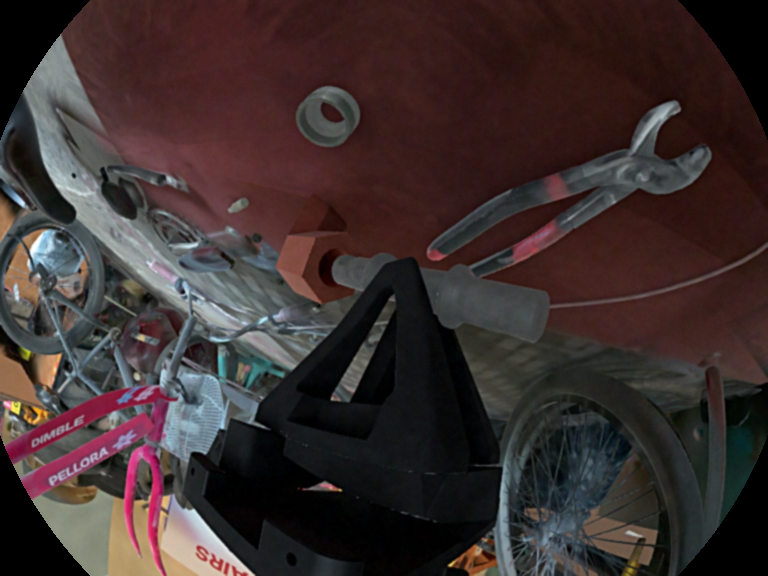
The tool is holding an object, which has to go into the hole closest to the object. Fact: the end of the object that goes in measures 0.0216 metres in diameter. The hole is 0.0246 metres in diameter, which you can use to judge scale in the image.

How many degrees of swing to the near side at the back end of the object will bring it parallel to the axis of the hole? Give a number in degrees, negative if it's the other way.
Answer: 0

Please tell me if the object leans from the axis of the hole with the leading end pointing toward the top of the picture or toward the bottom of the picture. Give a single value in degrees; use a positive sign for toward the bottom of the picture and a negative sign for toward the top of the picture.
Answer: 0

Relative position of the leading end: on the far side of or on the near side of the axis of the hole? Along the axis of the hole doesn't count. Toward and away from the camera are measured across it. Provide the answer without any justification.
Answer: near side

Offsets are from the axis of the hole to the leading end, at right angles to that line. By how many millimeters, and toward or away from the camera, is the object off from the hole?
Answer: 9.5 mm toward the camera.

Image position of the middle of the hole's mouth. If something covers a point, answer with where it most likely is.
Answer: (335, 268)

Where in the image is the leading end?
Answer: (343, 269)

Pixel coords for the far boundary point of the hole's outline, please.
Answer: (350, 271)

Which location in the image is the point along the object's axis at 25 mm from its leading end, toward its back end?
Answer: (373, 276)

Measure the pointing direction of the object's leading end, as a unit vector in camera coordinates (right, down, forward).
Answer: [-0.68, -0.18, 0.71]

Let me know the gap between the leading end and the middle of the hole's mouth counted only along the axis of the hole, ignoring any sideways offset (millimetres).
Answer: 22.2

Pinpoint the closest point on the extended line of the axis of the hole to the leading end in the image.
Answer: (356, 273)

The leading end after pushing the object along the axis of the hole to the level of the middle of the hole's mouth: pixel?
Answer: (322, 264)
